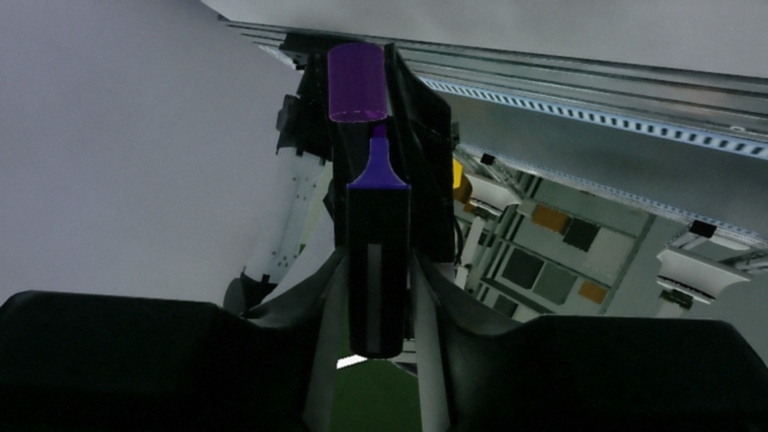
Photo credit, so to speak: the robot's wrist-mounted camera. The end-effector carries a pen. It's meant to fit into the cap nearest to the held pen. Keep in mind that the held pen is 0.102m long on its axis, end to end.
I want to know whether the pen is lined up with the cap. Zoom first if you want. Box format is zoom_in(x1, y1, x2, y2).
zoom_in(250, 0, 450, 200)
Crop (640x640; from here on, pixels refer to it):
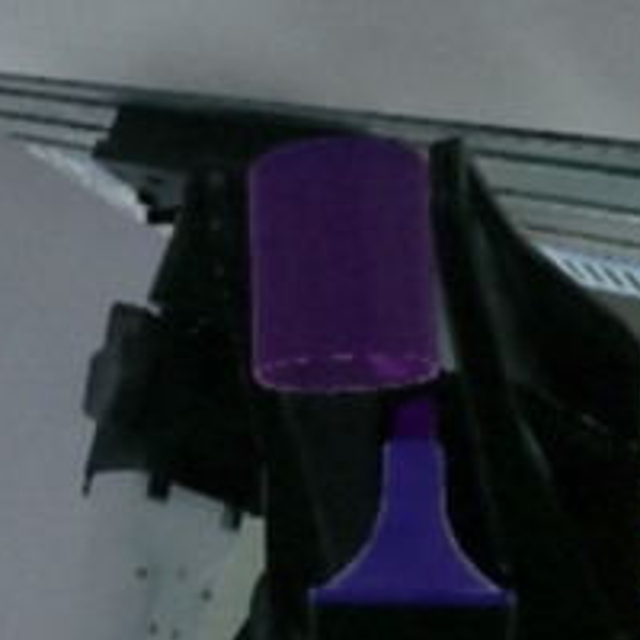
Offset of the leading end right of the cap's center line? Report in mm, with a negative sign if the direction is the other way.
+9.4
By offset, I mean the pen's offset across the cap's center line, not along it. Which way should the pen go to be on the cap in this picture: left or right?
left
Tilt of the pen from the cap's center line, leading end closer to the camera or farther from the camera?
closer
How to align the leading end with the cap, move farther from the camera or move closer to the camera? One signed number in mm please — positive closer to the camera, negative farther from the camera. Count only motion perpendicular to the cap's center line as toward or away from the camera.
-12.9
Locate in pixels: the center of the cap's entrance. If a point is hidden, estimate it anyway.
(347, 373)
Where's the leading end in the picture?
(415, 395)
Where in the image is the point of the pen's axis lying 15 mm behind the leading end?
(413, 508)
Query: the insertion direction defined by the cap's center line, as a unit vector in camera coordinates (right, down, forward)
[-0.04, -1.00, 0.01]
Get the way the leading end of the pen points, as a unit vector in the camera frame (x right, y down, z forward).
[0.02, -1.00, -0.07]
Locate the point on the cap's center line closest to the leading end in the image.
(348, 422)
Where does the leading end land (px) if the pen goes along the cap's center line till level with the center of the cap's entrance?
(413, 342)
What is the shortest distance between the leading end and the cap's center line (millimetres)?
16.0
